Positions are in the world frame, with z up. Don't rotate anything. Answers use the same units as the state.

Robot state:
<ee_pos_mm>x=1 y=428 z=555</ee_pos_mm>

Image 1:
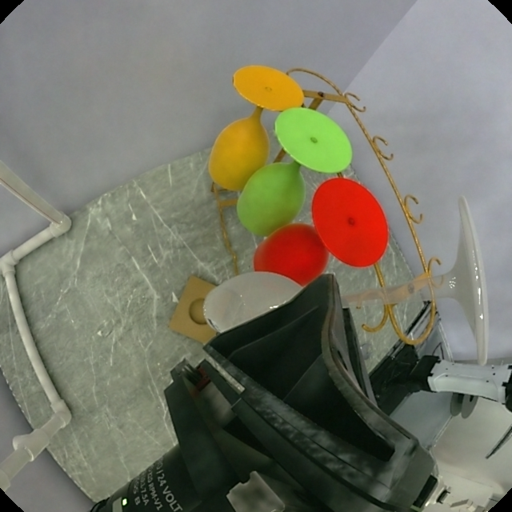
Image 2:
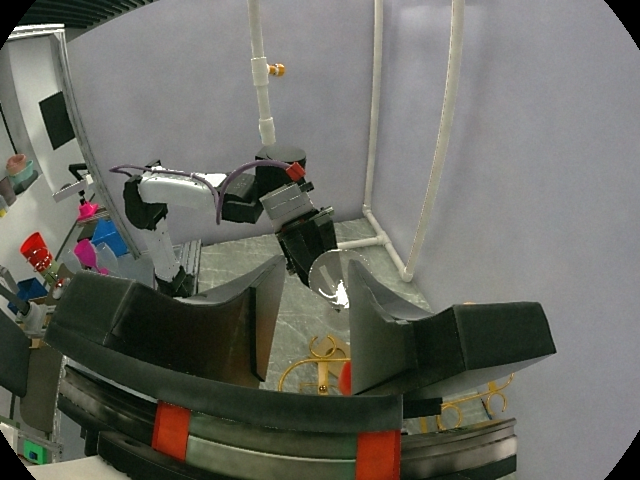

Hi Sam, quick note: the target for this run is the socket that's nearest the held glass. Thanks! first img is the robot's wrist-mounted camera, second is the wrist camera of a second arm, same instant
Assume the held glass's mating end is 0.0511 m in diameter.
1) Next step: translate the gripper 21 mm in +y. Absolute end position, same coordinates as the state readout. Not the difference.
x=1 y=449 z=555
